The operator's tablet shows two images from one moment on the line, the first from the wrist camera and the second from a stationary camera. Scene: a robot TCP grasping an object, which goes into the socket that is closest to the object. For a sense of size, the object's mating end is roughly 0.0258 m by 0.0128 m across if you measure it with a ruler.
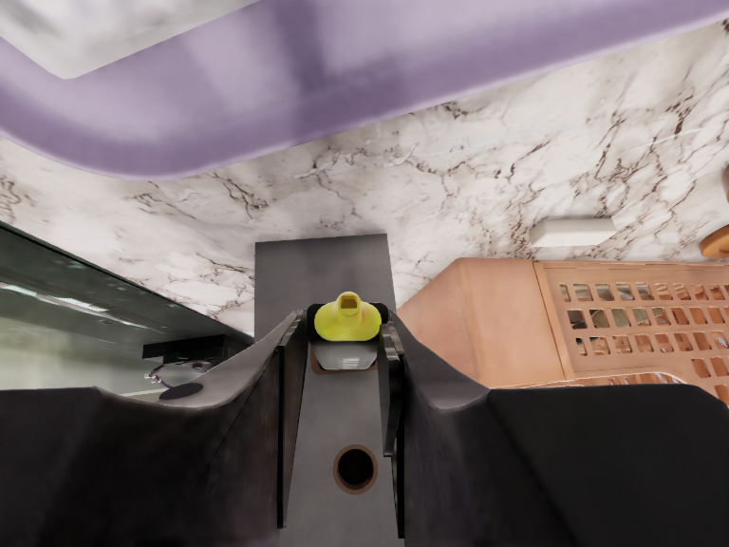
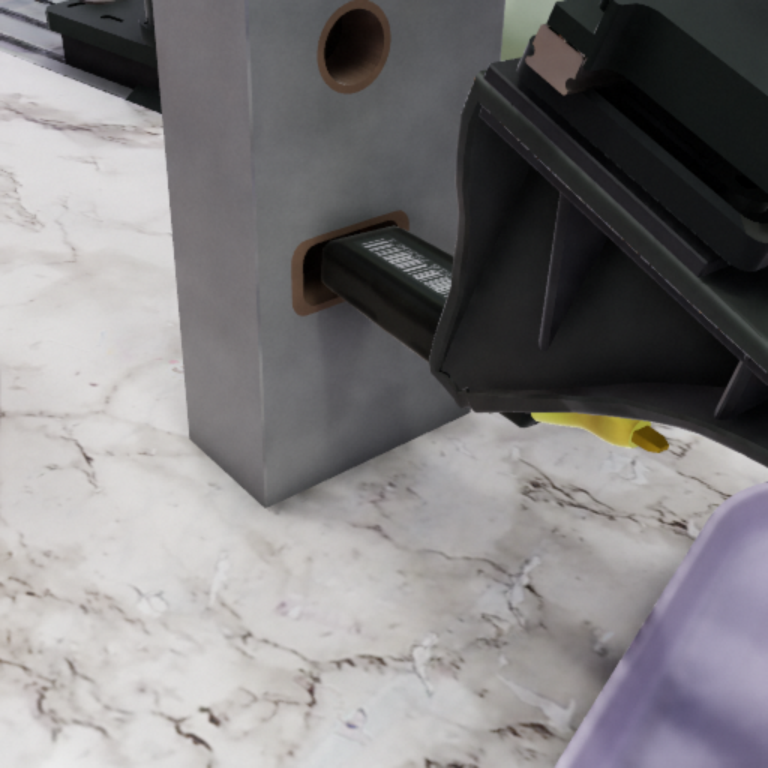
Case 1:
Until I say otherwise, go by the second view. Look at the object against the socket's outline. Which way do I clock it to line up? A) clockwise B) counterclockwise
B
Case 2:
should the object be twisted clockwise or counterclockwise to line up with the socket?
counterclockwise
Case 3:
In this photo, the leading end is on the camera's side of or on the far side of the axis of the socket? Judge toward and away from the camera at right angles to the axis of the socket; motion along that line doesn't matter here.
camera's side
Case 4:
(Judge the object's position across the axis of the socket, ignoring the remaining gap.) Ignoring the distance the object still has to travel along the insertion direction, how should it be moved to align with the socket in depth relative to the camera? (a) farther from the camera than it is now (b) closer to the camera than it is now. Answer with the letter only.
a
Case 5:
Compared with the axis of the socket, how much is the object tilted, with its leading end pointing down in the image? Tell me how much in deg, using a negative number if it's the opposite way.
-1
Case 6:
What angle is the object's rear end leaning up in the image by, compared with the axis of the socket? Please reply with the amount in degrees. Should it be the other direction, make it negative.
-1
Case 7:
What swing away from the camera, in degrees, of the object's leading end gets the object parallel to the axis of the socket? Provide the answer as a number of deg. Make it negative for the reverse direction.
-1
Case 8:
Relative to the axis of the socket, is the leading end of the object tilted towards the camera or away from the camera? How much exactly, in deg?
away, 1 degree
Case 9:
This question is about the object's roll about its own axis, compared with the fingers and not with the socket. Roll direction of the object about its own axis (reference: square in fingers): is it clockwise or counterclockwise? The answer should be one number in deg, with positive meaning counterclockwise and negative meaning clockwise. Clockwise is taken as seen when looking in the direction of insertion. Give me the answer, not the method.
1
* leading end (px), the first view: [346, 357]
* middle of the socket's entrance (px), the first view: [346, 351]
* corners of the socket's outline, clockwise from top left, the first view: [316, 337], [374, 332], [377, 366], [318, 371]
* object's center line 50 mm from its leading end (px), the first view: [347, 336]
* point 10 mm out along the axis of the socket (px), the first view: [346, 348]
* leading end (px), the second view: [357, 252]
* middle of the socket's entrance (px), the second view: [352, 262]
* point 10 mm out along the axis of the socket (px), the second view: [376, 277]
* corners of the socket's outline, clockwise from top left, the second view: [302, 248], [399, 216], [397, 275], [303, 309]
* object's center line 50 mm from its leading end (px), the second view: [491, 338]
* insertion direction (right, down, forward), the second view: [-0.63, -0.45, 0.64]
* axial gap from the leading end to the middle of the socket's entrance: 2 mm
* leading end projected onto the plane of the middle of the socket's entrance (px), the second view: [353, 250]
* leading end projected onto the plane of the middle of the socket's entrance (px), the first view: [346, 358]
